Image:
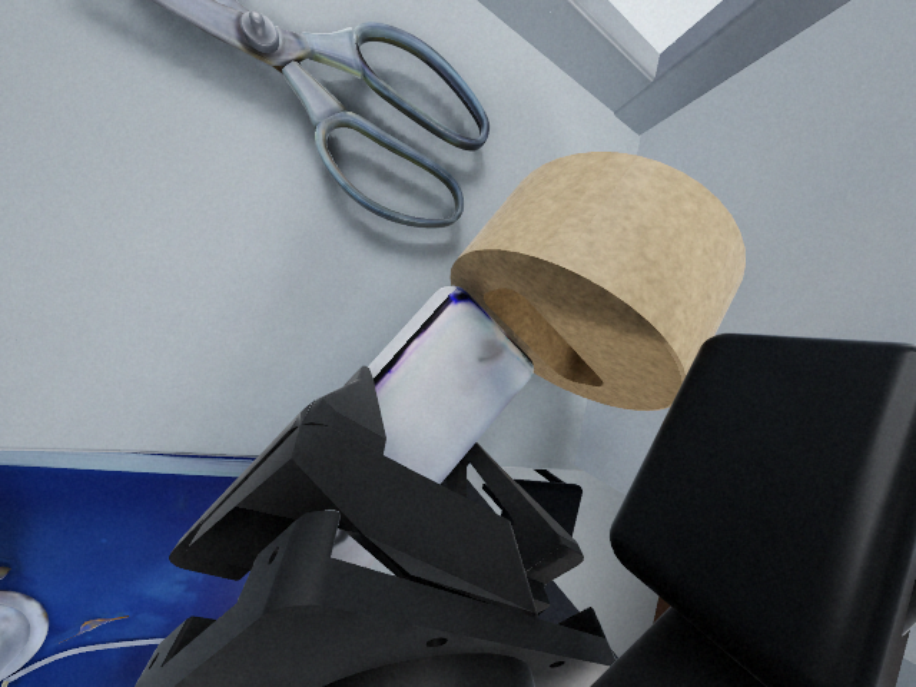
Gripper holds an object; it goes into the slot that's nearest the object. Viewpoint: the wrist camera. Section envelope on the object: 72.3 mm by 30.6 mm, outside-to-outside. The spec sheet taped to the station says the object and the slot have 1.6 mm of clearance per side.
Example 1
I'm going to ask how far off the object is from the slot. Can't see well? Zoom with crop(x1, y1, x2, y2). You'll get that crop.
crop(310, 230, 640, 560)
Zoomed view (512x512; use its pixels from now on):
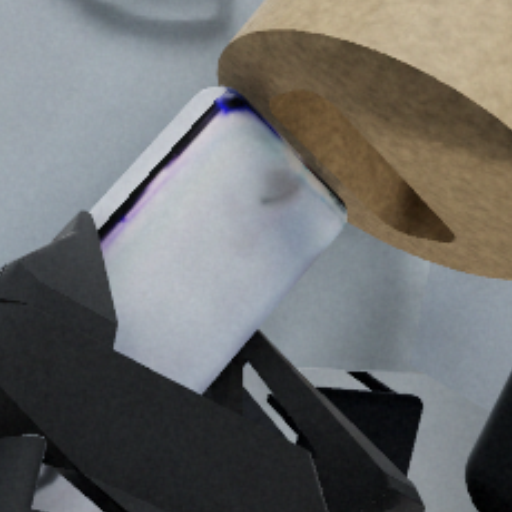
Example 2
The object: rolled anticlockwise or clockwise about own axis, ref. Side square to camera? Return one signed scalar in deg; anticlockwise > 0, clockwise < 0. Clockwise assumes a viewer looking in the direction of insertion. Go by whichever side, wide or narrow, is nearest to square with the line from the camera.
-23
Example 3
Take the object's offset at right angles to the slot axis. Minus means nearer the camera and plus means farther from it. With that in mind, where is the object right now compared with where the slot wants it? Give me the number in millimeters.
+13.7 mm
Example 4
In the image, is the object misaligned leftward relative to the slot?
Yes
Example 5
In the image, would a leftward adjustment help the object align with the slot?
No
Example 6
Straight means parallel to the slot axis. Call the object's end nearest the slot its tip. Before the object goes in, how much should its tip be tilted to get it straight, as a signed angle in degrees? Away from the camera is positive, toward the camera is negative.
+7°
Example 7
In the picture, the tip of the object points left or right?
right
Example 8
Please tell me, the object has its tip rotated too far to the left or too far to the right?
Too far to the right.
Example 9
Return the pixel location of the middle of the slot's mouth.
[361, 172]
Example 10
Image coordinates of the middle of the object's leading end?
[286, 146]
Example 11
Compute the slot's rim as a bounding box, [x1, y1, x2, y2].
[269, 89, 454, 243]
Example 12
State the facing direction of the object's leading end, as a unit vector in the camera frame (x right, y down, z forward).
[0.66, -0.75, 0.08]
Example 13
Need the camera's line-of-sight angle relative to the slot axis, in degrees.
68°
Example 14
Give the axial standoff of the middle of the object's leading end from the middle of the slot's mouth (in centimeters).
0.21 cm
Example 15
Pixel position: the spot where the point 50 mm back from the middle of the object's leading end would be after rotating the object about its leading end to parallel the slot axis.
[204, 258]
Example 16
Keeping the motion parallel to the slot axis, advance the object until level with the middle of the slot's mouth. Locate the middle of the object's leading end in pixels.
[289, 142]
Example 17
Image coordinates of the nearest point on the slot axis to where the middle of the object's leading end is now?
[357, 177]
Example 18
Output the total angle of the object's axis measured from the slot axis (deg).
9°
